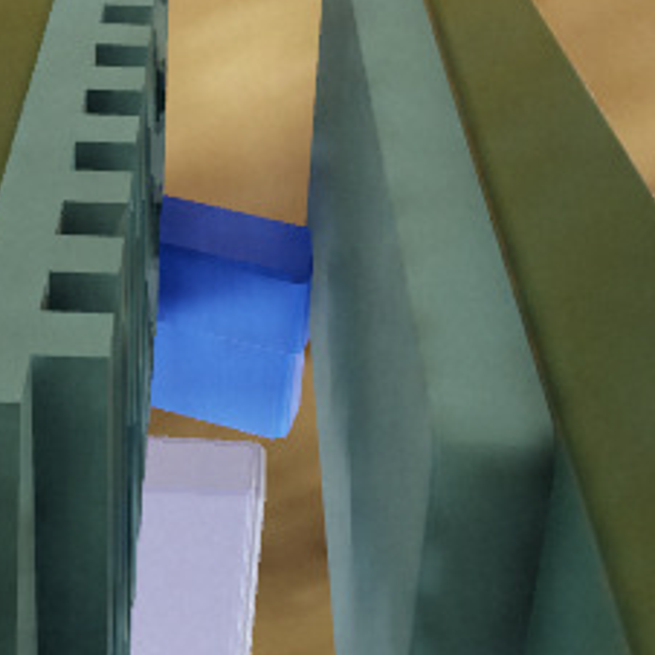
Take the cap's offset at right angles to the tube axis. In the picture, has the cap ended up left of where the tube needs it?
No
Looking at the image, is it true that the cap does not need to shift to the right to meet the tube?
Yes
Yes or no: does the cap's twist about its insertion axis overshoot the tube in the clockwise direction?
Yes
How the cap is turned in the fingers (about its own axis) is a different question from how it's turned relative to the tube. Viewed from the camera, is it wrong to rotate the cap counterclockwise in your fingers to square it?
No
